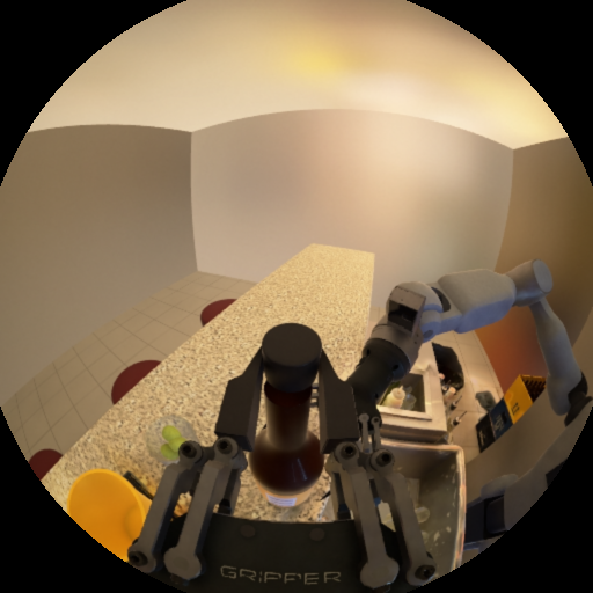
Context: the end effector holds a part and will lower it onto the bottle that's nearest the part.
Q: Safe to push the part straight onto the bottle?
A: No. Swing the part's rear end 6.7 degrees to the far side, pivoting on its leading end. Move the part 1.1 mm left and 8.2 mm to the near side. Then guide it straight on.
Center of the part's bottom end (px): [290, 369]
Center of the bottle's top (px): [288, 386]
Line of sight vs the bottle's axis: 38.6 degrees
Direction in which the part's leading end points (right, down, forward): [-0.04, 0.83, 0.56]
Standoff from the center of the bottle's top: 5.5 mm
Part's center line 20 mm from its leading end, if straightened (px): [291, 343]
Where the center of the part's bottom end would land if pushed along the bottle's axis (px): [290, 375]
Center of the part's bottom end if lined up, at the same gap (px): [288, 380]
